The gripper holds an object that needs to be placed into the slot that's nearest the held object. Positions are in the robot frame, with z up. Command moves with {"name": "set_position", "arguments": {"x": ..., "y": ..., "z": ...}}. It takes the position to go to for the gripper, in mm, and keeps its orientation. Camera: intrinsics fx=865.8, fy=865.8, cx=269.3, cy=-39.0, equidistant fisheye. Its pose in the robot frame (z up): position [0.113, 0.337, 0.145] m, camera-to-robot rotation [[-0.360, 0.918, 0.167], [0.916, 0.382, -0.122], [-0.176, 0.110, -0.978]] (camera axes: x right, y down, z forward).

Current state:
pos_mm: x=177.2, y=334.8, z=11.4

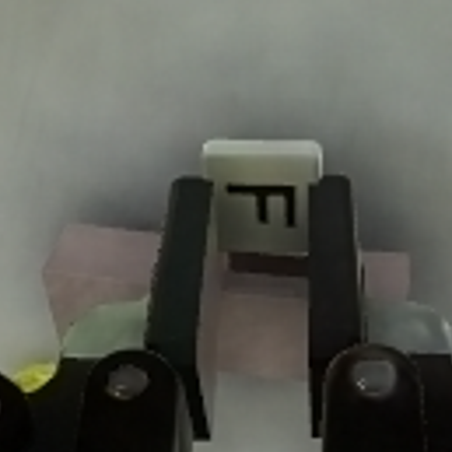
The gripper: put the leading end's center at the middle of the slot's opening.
{"name": "set_position", "arguments": {"x": 183.7, "y": 338.5, "z": 2.9}}
